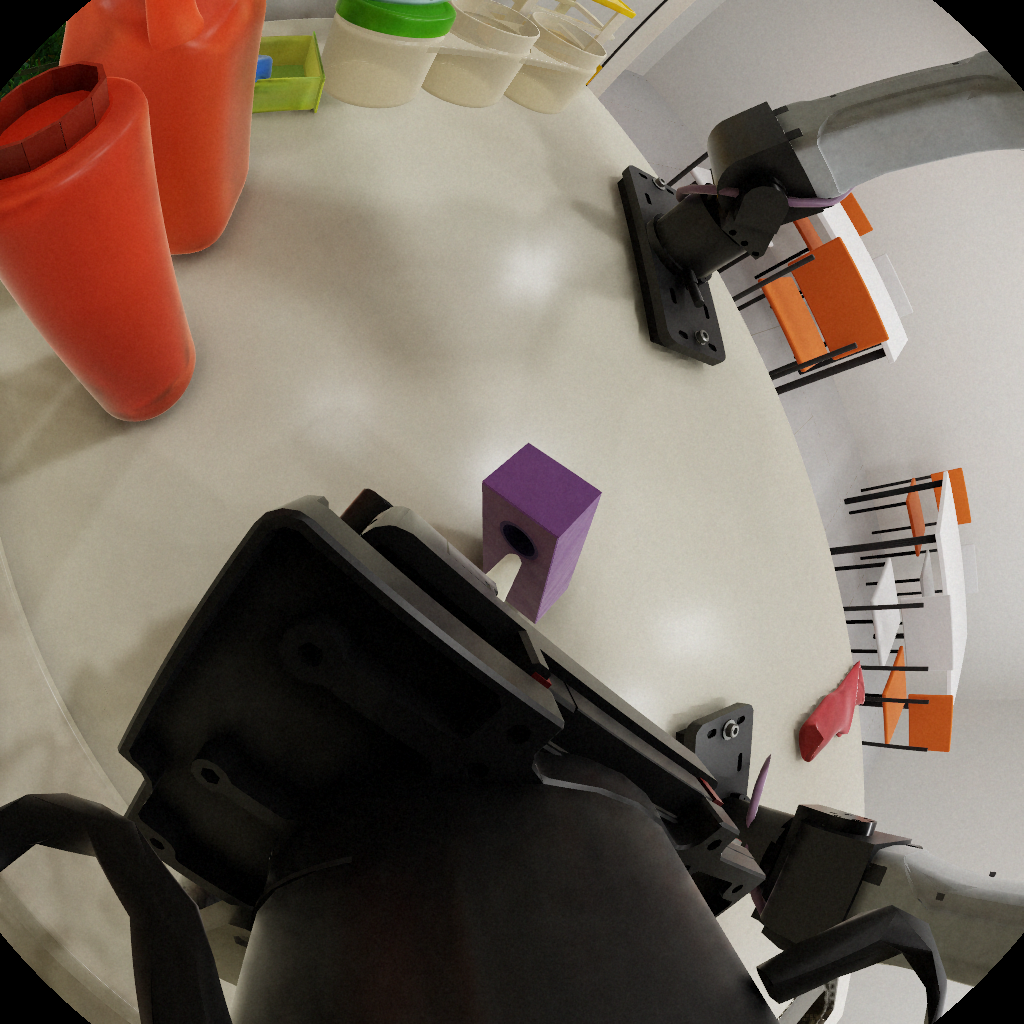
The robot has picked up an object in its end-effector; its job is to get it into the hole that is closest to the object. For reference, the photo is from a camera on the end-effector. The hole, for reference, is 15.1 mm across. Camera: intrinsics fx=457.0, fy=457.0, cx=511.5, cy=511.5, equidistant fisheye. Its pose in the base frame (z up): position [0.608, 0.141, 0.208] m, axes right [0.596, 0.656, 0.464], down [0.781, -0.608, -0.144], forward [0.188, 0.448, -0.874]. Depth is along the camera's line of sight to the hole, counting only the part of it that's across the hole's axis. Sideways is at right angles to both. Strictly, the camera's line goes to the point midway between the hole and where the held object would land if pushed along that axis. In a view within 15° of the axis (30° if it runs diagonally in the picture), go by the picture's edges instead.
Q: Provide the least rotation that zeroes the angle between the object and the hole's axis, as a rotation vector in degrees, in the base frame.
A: [18, 0, -2]
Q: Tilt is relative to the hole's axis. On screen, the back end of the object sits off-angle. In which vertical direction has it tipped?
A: Down
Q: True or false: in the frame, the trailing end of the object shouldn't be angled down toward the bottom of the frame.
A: True
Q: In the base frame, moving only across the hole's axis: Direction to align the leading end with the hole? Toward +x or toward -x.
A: -x
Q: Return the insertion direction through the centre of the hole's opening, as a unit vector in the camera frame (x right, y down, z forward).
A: [0.66, -0.61, 0.45]
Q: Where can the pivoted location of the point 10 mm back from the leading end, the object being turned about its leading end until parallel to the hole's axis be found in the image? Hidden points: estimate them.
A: (497, 575)
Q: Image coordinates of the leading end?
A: (515, 557)
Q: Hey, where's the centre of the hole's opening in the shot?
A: (518, 540)
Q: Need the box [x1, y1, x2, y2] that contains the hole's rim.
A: [503, 524, 534, 556]
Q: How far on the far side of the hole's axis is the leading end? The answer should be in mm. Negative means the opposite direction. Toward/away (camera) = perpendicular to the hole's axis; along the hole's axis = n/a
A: 2
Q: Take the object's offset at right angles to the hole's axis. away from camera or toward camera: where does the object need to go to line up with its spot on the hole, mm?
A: toward camera, 2 mm
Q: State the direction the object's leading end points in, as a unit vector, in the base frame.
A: [-0.04, 0.95, -0.31]
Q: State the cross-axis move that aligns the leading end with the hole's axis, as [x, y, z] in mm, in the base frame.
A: [-4.1, 0.0, 1.3]
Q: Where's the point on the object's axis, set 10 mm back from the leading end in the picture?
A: (503, 574)
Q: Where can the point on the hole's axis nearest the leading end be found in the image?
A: (510, 548)
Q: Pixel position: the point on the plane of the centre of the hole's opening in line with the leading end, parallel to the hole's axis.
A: (523, 549)
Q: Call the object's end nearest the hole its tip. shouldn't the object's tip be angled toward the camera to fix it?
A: yes
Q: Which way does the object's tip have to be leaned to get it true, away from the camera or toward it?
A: Toward
